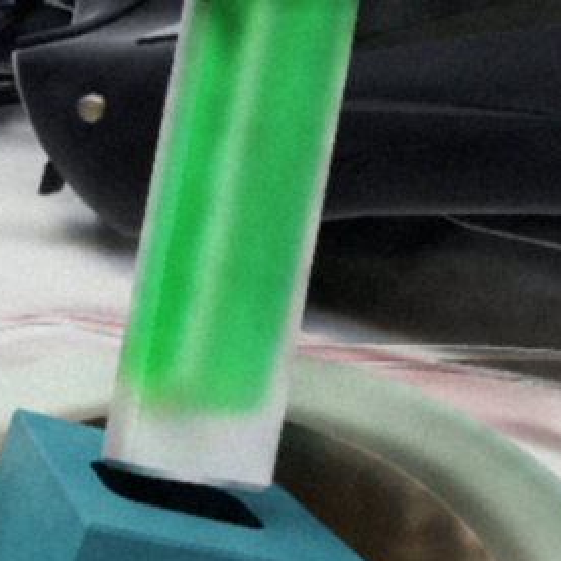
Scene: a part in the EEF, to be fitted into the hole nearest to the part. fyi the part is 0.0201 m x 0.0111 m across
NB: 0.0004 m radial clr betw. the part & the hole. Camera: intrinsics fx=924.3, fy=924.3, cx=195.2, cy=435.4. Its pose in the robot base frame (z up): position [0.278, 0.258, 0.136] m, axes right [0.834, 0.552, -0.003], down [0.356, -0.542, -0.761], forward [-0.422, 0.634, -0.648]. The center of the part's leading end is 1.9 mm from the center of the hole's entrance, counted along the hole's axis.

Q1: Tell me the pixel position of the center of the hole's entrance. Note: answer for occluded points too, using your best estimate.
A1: (178, 494)

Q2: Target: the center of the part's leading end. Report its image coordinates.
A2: (186, 479)

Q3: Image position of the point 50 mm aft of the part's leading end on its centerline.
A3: (262, 61)

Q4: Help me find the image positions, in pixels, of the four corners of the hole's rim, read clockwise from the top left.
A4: (83, 456), (233, 492), (273, 533), (112, 497)

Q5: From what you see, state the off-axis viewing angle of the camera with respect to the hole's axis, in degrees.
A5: 74°

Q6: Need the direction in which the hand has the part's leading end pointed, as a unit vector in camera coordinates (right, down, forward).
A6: [-0.18, 0.98, 0.00]

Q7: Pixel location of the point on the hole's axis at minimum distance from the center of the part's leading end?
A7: (184, 480)

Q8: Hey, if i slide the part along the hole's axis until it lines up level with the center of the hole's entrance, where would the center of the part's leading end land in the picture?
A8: (180, 494)

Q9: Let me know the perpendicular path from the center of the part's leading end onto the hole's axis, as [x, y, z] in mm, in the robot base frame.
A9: [0.0, -0.5, 0.3]

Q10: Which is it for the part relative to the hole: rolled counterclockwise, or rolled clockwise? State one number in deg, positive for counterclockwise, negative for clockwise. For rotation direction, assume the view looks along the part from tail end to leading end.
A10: +11

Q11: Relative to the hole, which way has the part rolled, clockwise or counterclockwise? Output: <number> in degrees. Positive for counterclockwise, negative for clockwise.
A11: +11

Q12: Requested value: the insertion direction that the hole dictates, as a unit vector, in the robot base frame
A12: [-0.06, -0.56, -0.83]

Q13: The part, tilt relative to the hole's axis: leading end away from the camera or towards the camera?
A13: towards

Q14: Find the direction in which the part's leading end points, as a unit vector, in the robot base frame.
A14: [0.20, -0.63, -0.75]

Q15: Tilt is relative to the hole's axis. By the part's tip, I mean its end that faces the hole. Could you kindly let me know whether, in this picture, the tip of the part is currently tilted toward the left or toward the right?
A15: The tip is tilted toward the right.

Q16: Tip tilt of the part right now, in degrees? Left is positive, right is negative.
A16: -11°
